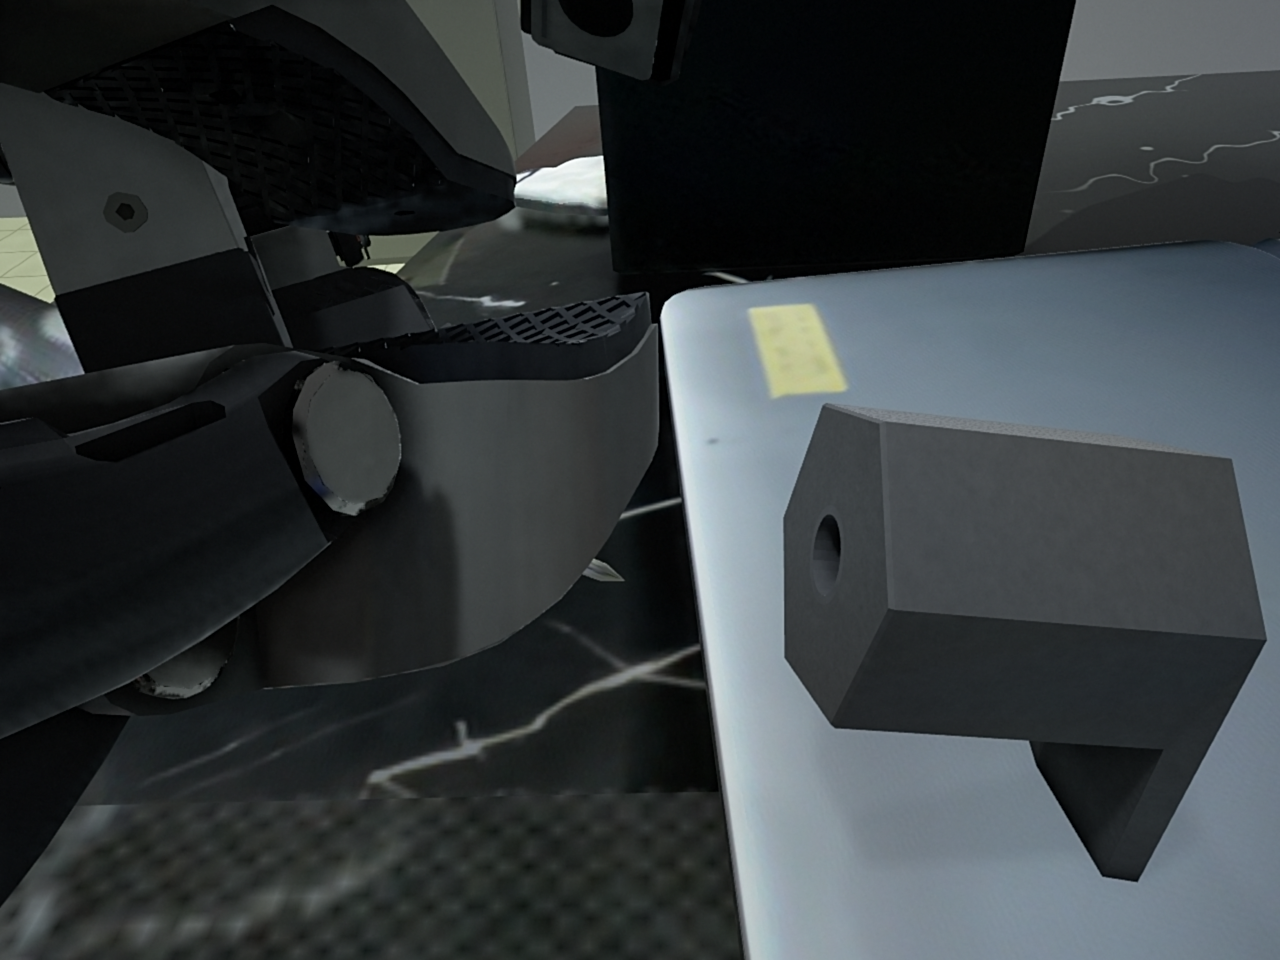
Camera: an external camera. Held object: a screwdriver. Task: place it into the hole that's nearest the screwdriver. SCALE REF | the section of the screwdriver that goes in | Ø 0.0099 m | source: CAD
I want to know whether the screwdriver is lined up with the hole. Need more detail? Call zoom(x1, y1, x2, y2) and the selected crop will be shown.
zoom(590, 400, 940, 750)
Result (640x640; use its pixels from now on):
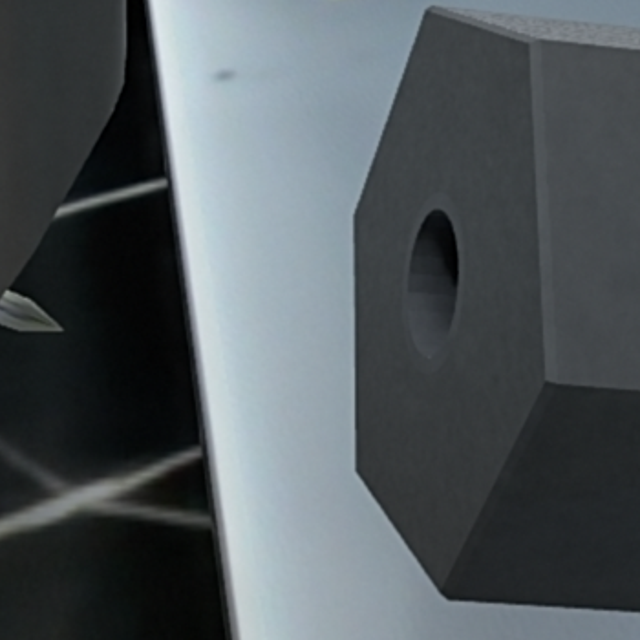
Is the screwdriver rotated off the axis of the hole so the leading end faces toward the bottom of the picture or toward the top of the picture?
Down
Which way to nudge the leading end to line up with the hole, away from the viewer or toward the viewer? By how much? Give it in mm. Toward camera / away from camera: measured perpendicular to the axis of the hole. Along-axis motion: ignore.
Toward, 3.5 mm
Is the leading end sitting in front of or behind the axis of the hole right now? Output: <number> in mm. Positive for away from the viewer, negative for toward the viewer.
3.5
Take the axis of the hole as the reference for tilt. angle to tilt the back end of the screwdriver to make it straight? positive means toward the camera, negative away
+3°
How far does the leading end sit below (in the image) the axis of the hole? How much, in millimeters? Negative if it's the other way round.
5.8
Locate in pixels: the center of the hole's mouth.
x=431, y=282
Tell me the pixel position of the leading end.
x=64, y=330
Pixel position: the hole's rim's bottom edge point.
x=427, y=357
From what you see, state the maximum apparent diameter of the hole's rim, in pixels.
149 px
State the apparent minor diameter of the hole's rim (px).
50 px
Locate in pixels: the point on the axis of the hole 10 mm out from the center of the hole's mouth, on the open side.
x=301, y=271
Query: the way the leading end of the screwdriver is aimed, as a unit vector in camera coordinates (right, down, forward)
[0.93, 0.36, 0.03]
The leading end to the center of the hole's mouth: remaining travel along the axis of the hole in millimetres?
26.9 mm
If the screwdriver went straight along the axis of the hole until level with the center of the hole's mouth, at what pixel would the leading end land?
x=411, y=359
